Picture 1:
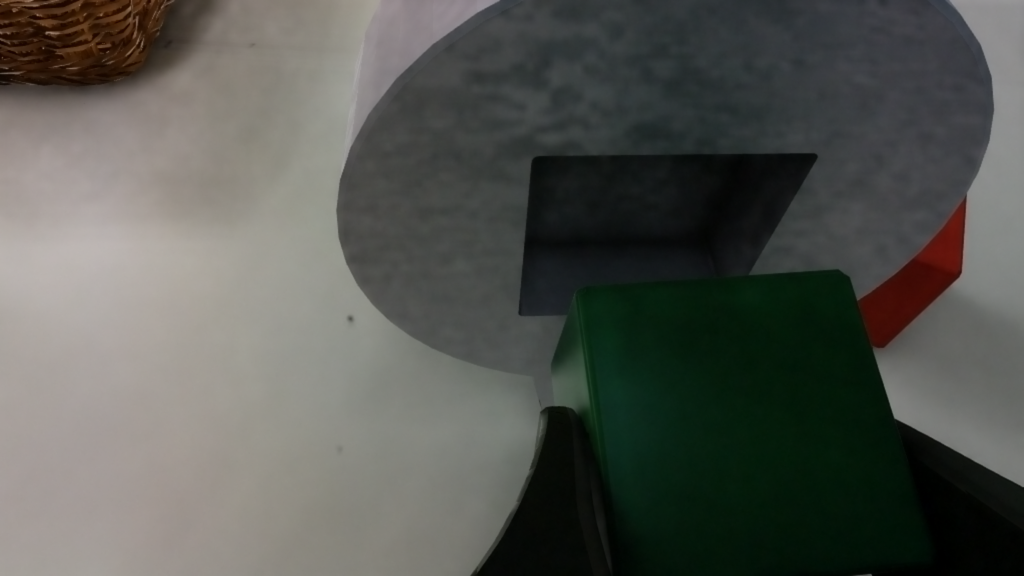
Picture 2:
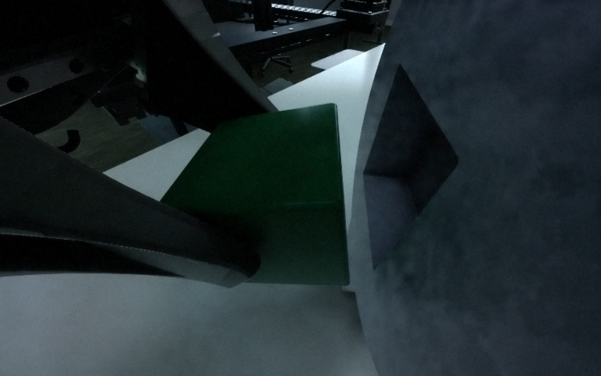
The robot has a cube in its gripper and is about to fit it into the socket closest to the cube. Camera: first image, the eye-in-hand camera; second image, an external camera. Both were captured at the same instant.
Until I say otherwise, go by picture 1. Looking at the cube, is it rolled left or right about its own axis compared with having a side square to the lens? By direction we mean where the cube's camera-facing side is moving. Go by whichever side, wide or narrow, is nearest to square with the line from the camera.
Right
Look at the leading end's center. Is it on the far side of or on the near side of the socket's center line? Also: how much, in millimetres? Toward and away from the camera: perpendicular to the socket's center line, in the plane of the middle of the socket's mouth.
10 mm to the far side
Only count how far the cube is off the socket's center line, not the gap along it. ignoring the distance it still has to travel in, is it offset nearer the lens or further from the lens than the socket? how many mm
further from the lens, 10 mm
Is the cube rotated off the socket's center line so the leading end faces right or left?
Right
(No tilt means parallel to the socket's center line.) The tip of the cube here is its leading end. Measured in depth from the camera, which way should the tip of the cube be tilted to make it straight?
Away from the camera
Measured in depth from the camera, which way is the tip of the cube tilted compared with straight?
Toward the camera
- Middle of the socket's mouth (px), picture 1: [646, 247]
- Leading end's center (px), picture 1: [675, 322]
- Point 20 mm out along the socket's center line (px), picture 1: [664, 327]
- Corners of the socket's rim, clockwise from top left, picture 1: [531, 156], [820, 153], [727, 310], [518, 316]
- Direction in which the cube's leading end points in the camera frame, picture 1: [-0.09, -0.92, 0.38]
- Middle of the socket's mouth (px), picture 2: [385, 170]
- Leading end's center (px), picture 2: [343, 194]
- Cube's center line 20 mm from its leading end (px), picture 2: [292, 197]
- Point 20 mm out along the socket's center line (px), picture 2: [329, 165]
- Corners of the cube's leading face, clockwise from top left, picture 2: [336, 100], [343, 191], [350, 287], [343, 204]
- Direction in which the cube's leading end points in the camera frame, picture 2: [0.97, -0.07, -0.22]
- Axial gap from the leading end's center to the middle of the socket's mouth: 13 mm
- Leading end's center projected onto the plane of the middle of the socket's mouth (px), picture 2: [380, 198]
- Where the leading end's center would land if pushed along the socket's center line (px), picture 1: [663, 270]
